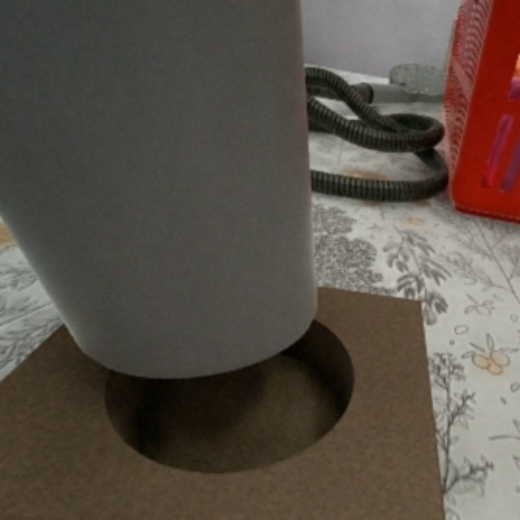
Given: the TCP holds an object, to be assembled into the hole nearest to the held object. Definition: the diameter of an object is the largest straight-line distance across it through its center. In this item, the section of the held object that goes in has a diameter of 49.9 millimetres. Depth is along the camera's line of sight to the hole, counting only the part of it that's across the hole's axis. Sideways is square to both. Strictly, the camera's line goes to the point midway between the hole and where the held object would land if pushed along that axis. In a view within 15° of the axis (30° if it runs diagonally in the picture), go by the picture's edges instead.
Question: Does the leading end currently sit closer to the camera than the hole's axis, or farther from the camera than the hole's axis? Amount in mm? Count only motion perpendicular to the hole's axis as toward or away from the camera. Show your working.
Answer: Leading end at [208, 314], hole at [239, 369]
Gap along the axis ≈ 6.9 mm
Pushed straight in, it lands at [214, 338]
Its miss has a component of 34.5 px farther from the camera
Scale that way ≈ 2.82 px/mm
Offset = 34.5 / 2.82 = 12.2 mm
=> Farther, 12.2 mm

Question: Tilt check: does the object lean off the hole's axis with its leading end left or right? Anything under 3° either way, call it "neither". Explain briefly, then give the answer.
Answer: Leading end at [208, 314]
30 mm back along its center line: [162, 154]
If it were straight, that would be at [171, 161]
The difference has a component of 7.8 px left
At about 6.58 px/mm, that's 7.8 / 6.58 = 1.2 mm
Its back end leans asin(1.2 / 30) = 2° that way, so its leading end points right
=> neither

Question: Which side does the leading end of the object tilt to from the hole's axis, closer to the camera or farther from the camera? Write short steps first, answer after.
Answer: If it were straight, the object would be seen about 55° from end-on
It's seen about 64° from end-on
Its back end leans 64 - 55 = 9° farther from the camera, so its leading end points closer to the camera
=> Closer

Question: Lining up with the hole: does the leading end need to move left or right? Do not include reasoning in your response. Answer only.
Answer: Right

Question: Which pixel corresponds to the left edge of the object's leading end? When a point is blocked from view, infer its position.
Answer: [83, 333]

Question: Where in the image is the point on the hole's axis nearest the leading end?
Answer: [235, 345]
